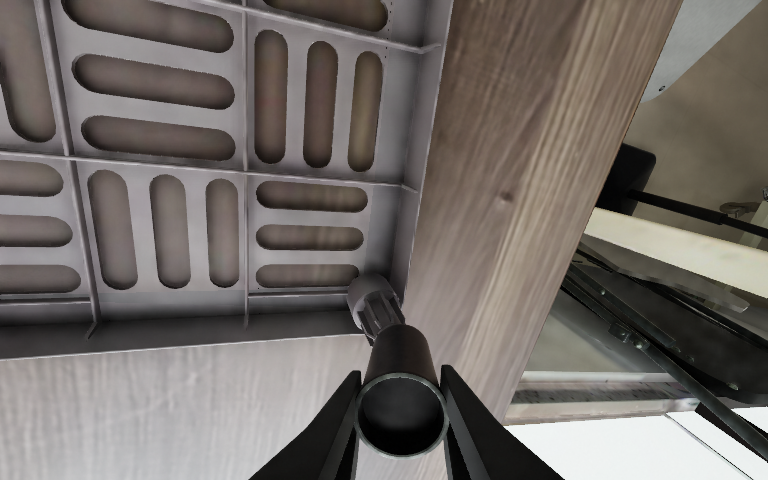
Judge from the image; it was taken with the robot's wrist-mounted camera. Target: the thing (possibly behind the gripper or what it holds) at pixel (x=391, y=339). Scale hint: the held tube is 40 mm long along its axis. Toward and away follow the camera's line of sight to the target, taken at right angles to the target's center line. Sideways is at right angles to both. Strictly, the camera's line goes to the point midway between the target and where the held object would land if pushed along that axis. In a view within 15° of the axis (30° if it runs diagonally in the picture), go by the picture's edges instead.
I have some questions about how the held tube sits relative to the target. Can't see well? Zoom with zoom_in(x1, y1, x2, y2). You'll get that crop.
zoom_in(360, 310, 520, 470)
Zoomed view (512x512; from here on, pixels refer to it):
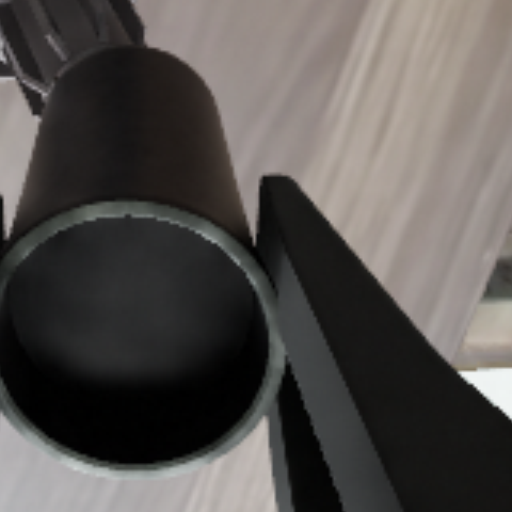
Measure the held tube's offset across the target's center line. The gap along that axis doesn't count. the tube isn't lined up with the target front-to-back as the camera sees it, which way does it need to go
forward, toward the camera
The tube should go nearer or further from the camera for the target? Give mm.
Nearer, 1.6 mm.
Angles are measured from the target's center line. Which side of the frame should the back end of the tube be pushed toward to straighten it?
Right
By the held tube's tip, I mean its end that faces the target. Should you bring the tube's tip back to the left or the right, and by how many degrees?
The left, 13.7°
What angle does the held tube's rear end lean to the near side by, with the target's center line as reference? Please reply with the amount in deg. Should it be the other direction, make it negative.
18.8
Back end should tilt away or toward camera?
away
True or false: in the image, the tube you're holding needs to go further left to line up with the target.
True
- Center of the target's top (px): (100,93)
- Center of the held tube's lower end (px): (130,123)
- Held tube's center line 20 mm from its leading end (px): (130,214)
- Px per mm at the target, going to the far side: 5.9
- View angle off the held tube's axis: 27.8 deg
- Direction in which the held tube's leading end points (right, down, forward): [0.05, -0.16, 0.99]
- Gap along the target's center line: 5.9 mm
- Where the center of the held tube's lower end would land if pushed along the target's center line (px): (115,95)
